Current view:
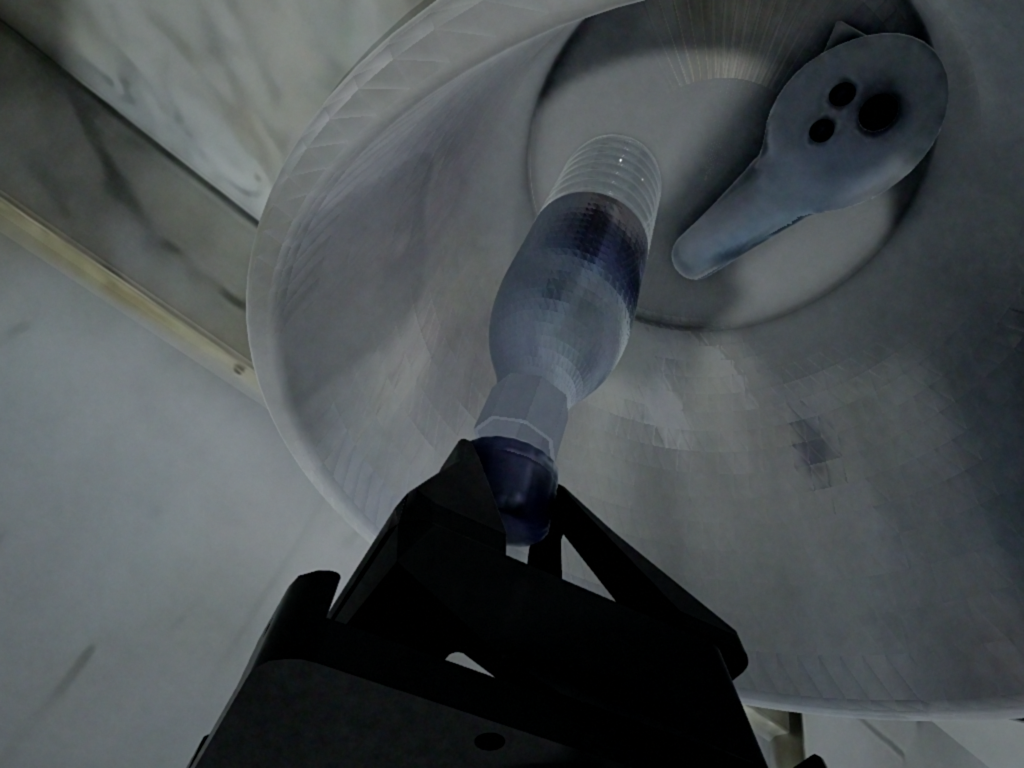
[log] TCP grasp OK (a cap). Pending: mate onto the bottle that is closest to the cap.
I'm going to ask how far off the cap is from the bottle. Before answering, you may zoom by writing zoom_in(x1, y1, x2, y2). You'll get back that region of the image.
zoom_in(440, 370, 600, 530)
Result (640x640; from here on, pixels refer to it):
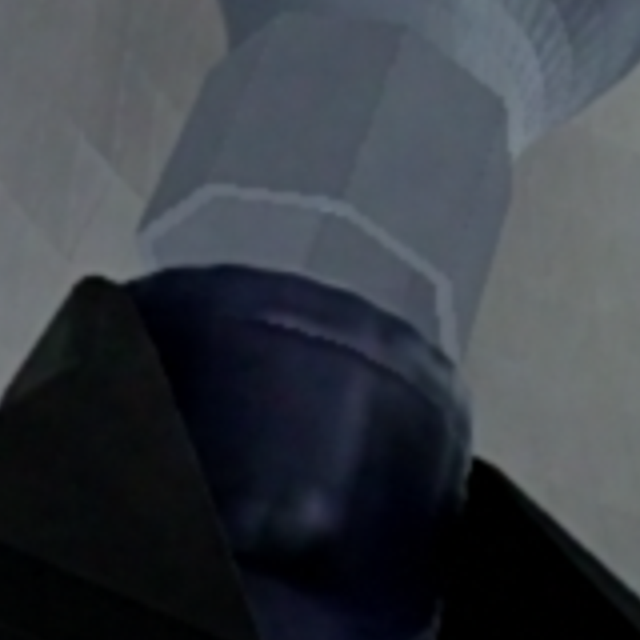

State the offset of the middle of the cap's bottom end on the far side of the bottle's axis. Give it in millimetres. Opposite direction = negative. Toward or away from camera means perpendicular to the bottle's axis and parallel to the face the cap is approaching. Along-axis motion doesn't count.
5

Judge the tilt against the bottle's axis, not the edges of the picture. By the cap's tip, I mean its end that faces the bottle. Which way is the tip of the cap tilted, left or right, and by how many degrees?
Left, 5 degrees

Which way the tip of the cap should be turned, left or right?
It should be turned to the right.

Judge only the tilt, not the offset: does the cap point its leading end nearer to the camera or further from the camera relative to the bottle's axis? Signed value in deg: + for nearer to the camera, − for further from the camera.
4

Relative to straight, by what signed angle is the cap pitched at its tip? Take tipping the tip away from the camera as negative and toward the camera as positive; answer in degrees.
+4°

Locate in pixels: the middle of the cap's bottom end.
(280, 365)

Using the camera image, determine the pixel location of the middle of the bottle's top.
(298, 301)

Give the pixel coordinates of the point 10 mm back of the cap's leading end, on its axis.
(253, 468)

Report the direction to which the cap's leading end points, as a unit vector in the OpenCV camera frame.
[0.22, -0.75, 0.62]

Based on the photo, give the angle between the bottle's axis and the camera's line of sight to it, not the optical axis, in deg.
54

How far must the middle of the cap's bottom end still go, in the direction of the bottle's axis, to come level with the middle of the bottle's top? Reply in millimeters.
3 mm
